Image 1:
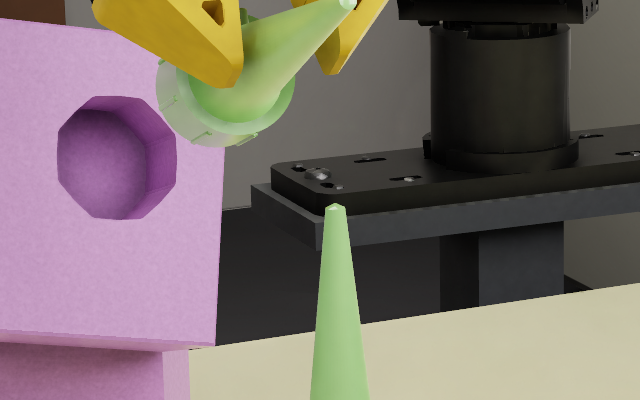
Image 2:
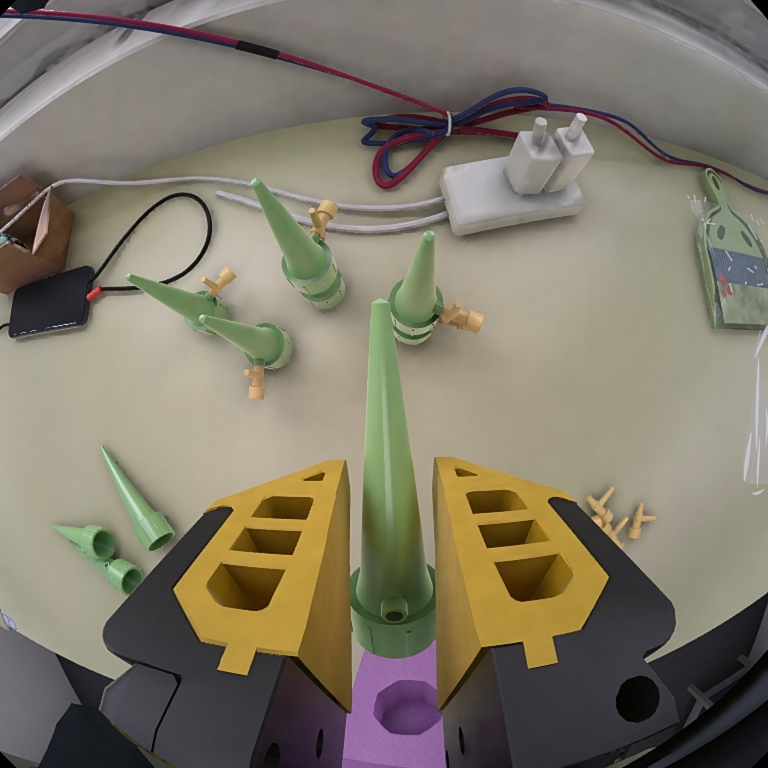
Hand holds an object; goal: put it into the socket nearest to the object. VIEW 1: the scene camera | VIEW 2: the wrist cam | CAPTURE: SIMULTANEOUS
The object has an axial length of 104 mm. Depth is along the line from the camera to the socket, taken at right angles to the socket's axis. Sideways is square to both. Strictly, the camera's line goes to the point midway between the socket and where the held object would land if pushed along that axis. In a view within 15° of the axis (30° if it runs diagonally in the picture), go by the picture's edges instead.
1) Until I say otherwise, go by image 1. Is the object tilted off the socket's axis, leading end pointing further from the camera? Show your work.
Leading end at (213,88)
50 mm back along its center line: (272,49)
If it were straight, that would be at (285,58)
The difference has a component of 8.7 px nearer to the camera
At about 4.08 px/mm, that's 8.7 / 4.08 = 2.1 mm
Its tail end leans asin(2.1 / 50) = 2° that way, so its leading end points further from the camera
Answer: Yes

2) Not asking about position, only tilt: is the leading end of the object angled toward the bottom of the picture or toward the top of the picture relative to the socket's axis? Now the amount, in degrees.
Down, 3°
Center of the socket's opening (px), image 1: (117,157)
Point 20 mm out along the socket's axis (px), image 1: (138,149)
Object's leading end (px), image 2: (396,623)
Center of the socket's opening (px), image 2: (408,706)
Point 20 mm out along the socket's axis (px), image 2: (406,691)
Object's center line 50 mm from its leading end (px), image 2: (391,513)
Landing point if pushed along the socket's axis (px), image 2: (410,718)
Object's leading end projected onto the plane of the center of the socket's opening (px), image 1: (112,131)
